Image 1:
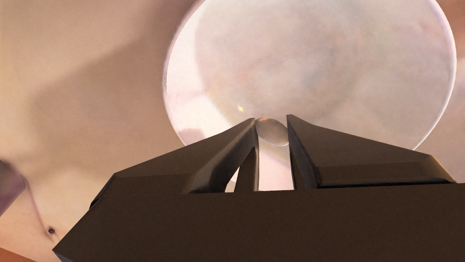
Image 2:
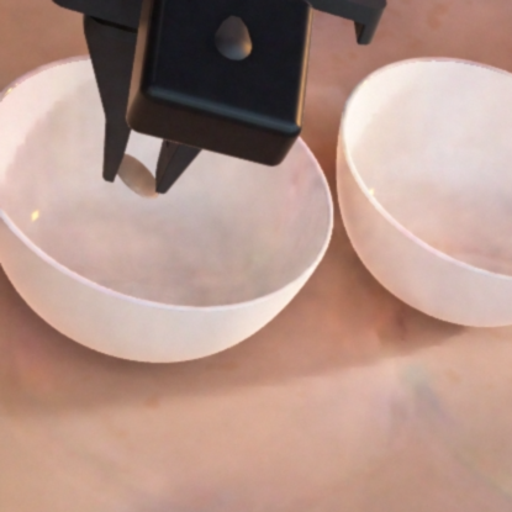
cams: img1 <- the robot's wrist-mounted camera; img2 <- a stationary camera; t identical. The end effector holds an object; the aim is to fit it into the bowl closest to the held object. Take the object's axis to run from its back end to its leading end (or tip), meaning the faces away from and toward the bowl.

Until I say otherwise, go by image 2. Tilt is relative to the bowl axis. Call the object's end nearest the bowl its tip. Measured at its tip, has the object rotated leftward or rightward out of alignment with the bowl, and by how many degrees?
Leftward, 7°
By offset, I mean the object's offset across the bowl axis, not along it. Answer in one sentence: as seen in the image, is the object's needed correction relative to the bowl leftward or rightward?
Its needed correction is rightward.
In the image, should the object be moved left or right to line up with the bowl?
Right
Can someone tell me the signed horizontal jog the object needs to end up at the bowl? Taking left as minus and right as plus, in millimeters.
+8.7 mm
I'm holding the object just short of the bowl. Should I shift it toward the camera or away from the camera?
I should shift it away from the camera.
